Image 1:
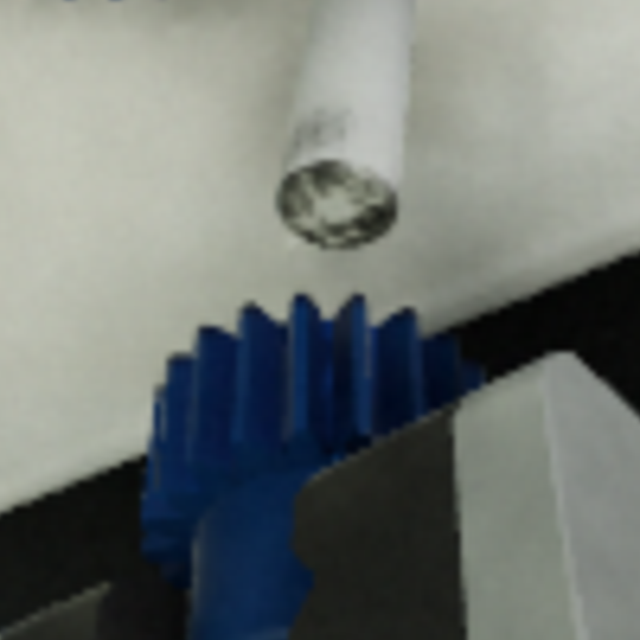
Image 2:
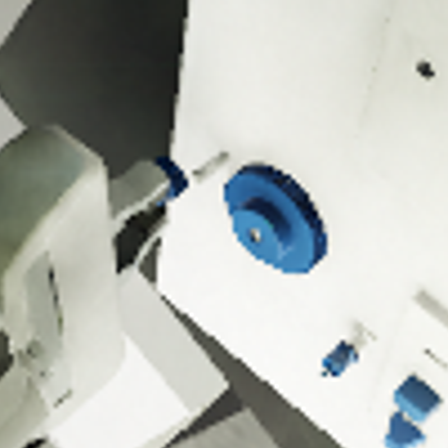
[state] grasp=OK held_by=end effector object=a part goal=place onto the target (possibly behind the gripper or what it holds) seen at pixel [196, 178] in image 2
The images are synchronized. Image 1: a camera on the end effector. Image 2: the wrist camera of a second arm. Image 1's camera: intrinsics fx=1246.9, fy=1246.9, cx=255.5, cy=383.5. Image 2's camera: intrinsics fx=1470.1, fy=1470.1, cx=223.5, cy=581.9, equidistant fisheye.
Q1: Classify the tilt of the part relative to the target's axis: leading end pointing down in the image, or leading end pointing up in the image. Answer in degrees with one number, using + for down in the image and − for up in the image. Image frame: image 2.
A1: -5
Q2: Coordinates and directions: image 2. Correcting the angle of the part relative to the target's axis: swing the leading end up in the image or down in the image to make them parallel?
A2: Down
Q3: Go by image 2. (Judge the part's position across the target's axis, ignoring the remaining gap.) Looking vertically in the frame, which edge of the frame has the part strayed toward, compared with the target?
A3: The top edge
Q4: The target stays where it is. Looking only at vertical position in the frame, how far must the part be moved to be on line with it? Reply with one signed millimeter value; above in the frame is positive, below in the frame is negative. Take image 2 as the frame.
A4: -9.1 mm
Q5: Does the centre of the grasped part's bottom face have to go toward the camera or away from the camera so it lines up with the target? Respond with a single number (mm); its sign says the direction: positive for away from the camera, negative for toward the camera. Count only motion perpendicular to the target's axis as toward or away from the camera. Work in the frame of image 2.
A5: 2.0
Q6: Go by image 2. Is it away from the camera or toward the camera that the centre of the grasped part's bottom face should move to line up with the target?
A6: Away
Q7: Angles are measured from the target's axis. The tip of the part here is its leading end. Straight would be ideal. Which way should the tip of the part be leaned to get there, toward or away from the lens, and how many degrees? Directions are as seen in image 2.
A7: Away from the lens, 7°
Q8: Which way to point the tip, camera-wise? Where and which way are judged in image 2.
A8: Away from the camera.
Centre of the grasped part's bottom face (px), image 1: [322, 411]
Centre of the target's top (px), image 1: [335, 211]
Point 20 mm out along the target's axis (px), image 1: [299, 482]
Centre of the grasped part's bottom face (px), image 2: [174, 171]
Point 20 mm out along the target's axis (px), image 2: [168, 199]
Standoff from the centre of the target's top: 8.9 mm
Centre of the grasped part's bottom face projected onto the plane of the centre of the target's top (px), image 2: [186, 162]
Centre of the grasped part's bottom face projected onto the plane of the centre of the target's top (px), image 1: [335, 305]
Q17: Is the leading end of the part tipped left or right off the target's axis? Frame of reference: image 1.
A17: Left
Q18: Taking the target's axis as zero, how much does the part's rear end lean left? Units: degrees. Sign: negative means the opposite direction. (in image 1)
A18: -5
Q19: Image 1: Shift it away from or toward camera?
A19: Toward
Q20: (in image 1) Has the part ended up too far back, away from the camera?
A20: Yes
